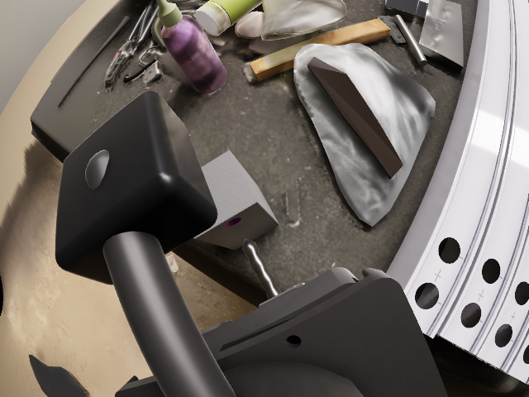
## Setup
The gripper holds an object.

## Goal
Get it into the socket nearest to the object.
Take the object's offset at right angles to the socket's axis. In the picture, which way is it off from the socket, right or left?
right
